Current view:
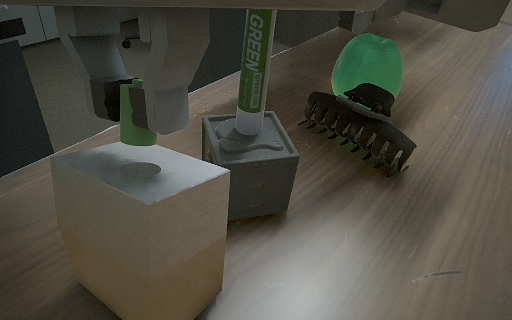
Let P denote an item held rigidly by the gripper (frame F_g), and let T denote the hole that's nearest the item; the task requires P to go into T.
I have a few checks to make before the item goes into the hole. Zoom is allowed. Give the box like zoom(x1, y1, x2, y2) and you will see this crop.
zoom(60, 60, 220, 220)
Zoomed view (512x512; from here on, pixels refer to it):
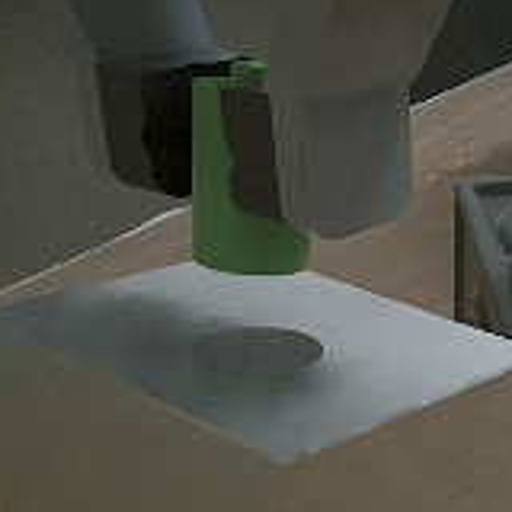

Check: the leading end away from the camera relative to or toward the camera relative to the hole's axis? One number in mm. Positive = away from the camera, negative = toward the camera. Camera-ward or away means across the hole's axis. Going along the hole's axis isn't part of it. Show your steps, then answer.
Leading end at (251, 262), hole at (255, 350)
Gap along the axis ≈ 10.6 mm
Pushed straight in, it lands at (253, 333)
Its miss has a component of 16.7 px away from the camera
Scale that way ≈ 2.63 px/mm
Offset = 16.7 / 2.63 = 6.3 mm
Final answer: 6.3

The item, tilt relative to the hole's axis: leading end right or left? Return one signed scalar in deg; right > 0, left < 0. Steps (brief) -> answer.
Leading end at (251, 262)
20 mm back along its center line: (260, 117)
If it were straight, that would be at (247, 118)
The difference has a component of 12.9 px right
At about 7.87 px/mm, that's 12.9 / 7.87 = 1.6 mm
Its rear end leans asin(1.6 / 20) = 5° that way, so its leading end points left
Final answer: -5

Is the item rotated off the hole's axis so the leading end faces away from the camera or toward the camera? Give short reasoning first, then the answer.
Leading end at (251, 262)
20 mm back along its center line: (260, 117)
If it were straight, that would be at (247, 118)
The difference has a component of 1.8 px away from the camera
At about 1.47 px/mm, that's 1.8 / 1.47 = 1.2 mm
Its rear end leans asin(1.2 / 20) = 3° that way, so its leading end points toward the camera
Final answer: toward

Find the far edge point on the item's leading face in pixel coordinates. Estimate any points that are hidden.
(250, 248)

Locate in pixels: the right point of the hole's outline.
(323, 348)
